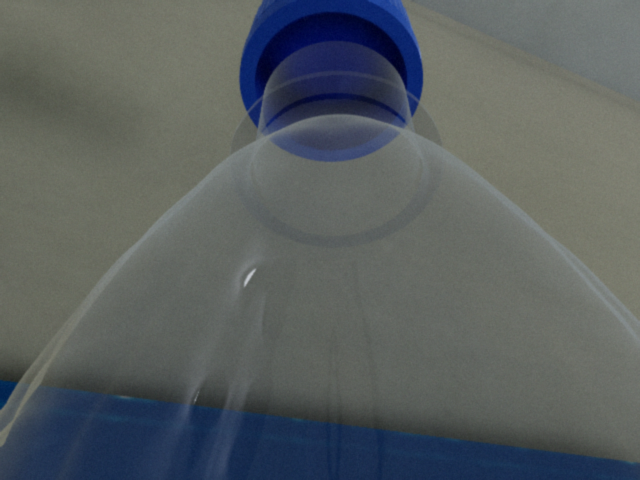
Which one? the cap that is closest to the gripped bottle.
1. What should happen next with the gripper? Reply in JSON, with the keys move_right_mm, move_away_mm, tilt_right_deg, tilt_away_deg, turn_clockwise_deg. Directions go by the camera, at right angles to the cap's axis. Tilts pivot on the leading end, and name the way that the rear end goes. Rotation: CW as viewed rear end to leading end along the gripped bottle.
{"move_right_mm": -0.7, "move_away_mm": -3.4, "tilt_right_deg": -1, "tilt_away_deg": 1, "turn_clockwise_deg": 0}
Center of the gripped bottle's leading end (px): (334, 111)
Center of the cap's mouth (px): (330, 88)
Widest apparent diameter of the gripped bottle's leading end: 145 px
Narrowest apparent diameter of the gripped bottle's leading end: 127 px
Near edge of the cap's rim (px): (330, 11)
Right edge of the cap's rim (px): (407, 87)
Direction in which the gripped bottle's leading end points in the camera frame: [0.00, -0.71, 0.71]
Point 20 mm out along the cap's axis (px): (330, 159)
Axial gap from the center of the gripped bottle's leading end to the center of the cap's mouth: 1.7 mm
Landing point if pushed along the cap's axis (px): (334, 105)
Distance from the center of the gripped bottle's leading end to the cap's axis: 3.5 mm
